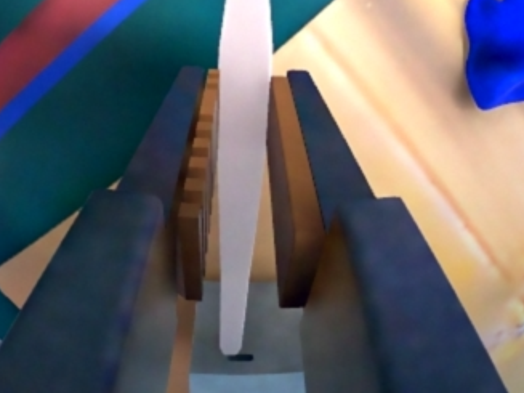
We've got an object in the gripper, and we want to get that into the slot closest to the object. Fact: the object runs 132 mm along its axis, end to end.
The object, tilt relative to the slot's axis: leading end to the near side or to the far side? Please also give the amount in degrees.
1° to the near side
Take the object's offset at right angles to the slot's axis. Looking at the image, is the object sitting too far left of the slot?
Yes
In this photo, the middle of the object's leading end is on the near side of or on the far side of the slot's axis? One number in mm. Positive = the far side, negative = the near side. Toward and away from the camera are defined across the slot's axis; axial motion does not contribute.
0
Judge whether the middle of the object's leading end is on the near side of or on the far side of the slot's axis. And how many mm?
0 mm
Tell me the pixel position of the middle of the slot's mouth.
(240, 357)
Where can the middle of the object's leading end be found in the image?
(230, 352)
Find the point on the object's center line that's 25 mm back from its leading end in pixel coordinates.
(234, 289)
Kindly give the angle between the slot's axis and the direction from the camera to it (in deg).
38
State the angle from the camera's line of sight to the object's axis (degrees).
39
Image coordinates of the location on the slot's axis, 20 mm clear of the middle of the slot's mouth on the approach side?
(244, 311)
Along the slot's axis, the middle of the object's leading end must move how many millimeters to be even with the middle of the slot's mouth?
2 mm
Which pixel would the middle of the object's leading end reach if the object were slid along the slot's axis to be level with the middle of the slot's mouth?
(229, 356)
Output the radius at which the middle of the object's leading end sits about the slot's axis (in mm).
3
